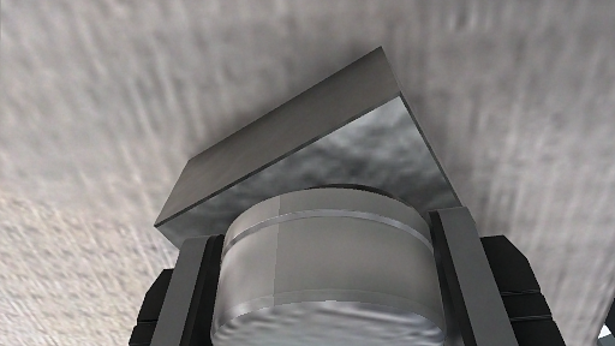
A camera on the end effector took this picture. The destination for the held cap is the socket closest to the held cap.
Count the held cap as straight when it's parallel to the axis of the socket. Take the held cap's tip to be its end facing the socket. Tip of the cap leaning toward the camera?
Yes

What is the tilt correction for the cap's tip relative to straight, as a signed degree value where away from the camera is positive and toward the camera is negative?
+16°

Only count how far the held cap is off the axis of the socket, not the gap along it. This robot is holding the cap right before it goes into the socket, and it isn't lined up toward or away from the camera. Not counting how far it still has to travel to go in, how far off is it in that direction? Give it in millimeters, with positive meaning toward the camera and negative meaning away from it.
+15.5 mm

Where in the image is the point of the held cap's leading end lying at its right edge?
(430, 248)

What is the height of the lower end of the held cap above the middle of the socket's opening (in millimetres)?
13.1 mm

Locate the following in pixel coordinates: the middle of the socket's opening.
(340, 259)

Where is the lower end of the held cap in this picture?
(327, 251)

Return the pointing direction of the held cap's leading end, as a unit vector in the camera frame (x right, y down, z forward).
[0.00, -0.75, 0.66]

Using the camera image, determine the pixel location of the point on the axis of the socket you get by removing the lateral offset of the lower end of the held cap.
(342, 302)

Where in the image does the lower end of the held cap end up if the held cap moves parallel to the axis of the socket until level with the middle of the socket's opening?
(326, 210)

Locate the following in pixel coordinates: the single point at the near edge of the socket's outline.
(338, 183)

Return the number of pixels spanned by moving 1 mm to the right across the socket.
4.0
